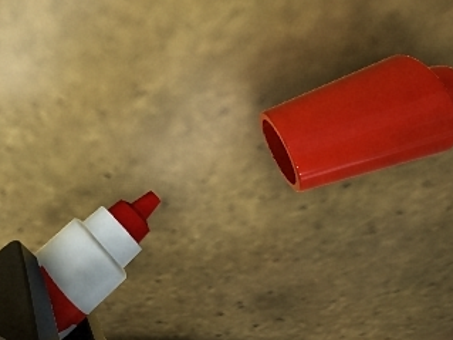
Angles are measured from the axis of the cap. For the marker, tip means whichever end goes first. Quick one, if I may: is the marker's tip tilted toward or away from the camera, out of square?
Away

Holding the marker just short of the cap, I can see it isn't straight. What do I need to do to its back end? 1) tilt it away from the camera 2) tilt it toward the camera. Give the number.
1

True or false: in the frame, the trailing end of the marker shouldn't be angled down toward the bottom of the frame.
True

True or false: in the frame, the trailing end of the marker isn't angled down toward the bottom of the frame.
False

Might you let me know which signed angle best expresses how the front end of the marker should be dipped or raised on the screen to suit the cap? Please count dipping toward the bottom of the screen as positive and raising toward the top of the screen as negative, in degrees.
+22°

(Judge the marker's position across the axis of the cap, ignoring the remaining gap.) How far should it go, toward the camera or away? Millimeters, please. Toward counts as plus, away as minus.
+2 mm

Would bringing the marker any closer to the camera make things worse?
No

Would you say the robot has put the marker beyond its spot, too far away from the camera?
Yes
